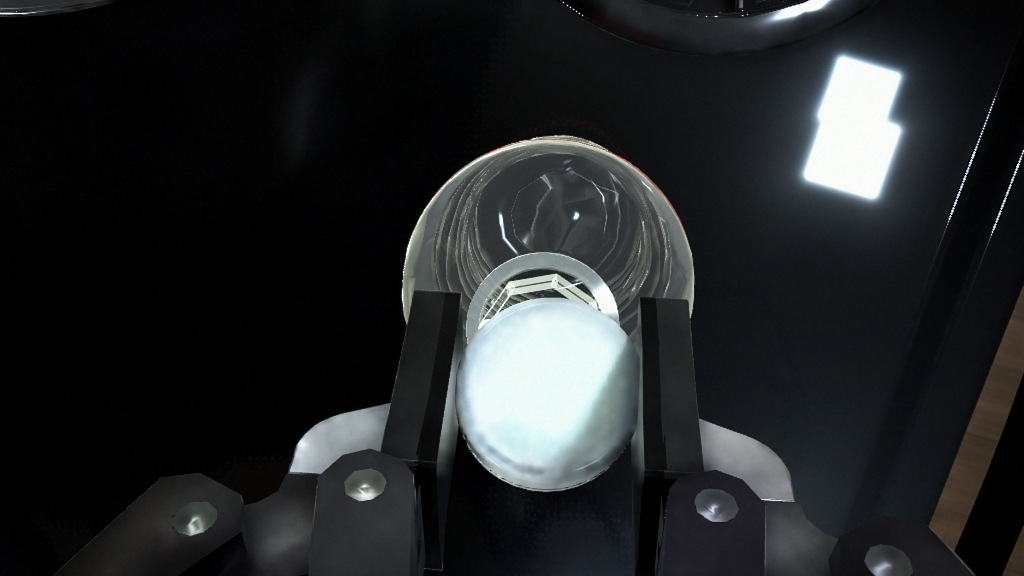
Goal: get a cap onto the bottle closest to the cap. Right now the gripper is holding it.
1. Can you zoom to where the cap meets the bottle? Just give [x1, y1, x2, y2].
[310, 216, 670, 576]
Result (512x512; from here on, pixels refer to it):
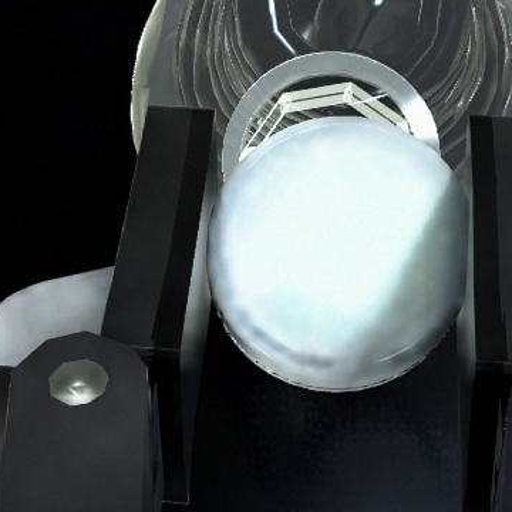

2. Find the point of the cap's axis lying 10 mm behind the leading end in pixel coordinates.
(338,244)

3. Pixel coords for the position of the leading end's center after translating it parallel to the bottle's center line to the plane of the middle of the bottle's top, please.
(346,203)

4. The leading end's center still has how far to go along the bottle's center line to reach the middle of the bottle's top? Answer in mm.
Hard to tell from nearly end-on: about 22 to 42 mm. A side view would settle it.

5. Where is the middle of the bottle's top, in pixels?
(329,180)

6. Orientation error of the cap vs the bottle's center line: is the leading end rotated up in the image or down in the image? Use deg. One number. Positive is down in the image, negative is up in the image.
26

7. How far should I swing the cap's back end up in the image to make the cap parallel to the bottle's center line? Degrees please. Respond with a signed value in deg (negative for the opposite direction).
-26

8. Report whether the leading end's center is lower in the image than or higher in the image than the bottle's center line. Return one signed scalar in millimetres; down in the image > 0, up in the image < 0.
2.9

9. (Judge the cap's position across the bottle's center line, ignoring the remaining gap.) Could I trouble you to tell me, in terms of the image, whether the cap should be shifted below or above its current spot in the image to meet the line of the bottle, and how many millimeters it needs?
Above, 2.9 mm

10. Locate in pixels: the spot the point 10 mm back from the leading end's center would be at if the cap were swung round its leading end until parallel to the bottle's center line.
(334,288)

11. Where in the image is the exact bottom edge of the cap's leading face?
(337,394)

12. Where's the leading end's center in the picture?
(338,261)

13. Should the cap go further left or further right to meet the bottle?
left

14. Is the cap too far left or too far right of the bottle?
right

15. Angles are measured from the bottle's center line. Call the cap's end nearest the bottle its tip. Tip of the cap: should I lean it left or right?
Right.

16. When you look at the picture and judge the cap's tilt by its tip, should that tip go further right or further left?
The tip should go further right.
